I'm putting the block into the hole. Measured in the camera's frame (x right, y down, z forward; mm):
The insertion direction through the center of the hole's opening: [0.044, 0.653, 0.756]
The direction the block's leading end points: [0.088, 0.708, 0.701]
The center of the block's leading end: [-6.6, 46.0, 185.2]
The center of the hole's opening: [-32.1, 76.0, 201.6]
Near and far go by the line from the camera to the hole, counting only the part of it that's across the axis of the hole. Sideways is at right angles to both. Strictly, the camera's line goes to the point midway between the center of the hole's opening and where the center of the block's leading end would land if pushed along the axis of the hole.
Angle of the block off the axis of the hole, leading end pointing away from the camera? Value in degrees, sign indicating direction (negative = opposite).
-5
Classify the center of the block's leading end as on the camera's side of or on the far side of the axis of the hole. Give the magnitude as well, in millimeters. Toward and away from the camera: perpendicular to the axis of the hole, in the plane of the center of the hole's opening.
3 mm to the far side
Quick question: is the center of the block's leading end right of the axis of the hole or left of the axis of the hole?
right
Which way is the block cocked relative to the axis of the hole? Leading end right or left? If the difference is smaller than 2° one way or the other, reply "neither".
neither
